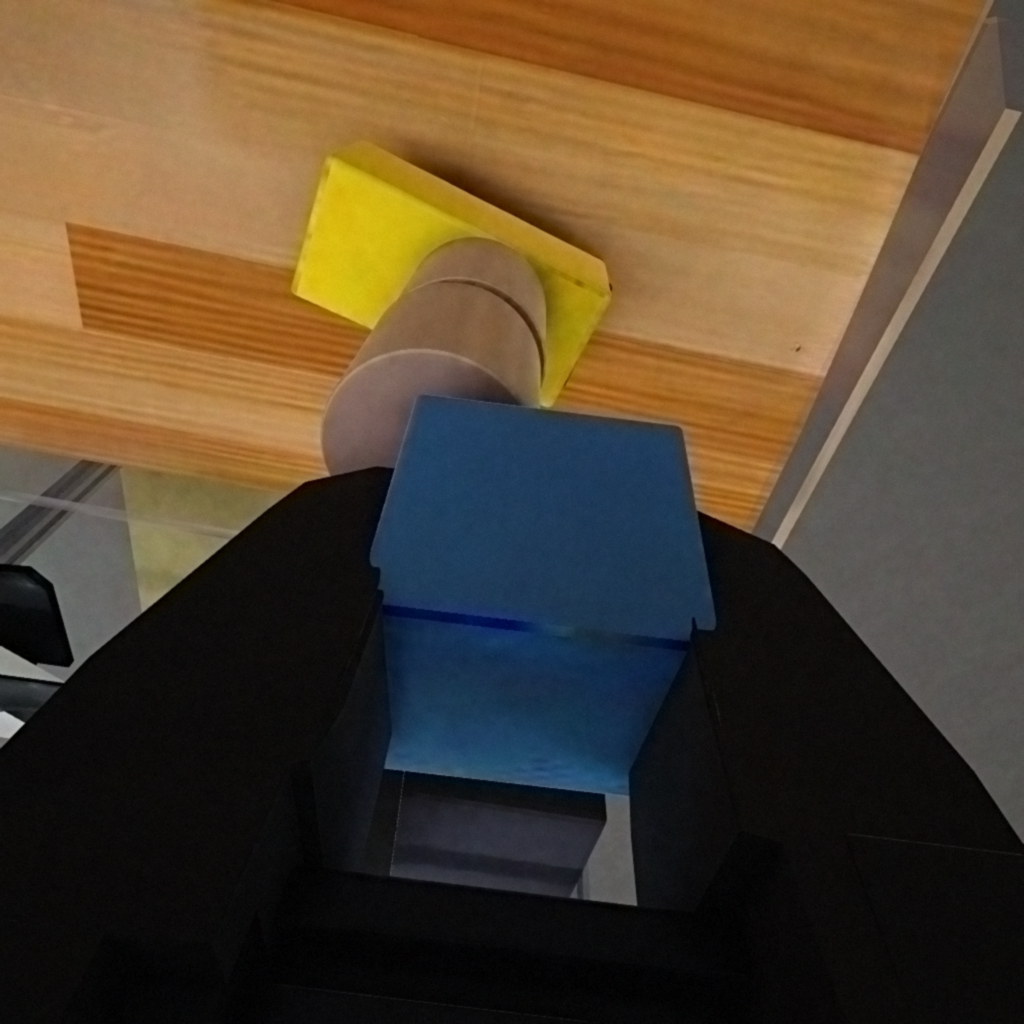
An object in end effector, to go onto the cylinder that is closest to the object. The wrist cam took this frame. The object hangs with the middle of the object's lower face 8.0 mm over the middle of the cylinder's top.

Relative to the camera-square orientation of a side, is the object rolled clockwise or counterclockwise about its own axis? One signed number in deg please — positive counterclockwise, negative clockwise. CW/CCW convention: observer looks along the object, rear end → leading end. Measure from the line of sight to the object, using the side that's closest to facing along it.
-4

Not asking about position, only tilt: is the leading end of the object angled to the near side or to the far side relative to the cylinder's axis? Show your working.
Leading end at [533, 505]
20 mm back along its center line: [522, 641]
If it were straight, that would be at [530, 616]
The difference has a component of 29.1 px to the far side
At about 7.37 px/mm, that's 29.1 / 7.37 = 3.9 mm
Its rear end leans asin(3.9 / 20) = 11° that way, so its leading end points to the near side
Answer: near side

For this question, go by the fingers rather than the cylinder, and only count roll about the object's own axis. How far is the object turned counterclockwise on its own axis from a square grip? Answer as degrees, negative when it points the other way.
-1

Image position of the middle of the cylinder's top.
[429, 455]

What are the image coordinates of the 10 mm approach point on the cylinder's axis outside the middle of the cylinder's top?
[416, 496]

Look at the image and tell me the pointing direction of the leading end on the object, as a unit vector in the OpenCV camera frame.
[0.08, -0.71, 0.70]

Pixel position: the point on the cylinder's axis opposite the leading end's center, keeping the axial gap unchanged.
[419, 487]

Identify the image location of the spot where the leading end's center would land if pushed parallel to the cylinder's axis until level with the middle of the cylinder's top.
[534, 472]
